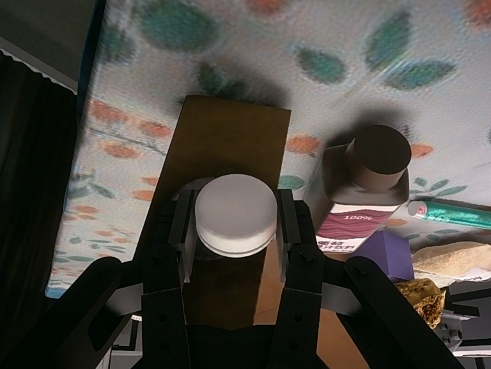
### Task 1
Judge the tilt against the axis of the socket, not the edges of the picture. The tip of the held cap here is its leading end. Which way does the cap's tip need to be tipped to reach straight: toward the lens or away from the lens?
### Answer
Away from the lens, by 14°.
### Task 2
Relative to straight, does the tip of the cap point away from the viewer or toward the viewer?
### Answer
toward
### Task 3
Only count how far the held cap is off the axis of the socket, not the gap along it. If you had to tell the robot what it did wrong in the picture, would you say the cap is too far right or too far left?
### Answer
I'd say it's too far right.
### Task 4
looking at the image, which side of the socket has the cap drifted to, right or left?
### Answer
right
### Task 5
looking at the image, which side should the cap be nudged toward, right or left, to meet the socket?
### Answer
left
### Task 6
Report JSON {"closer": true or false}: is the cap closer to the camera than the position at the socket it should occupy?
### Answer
{"closer": true}
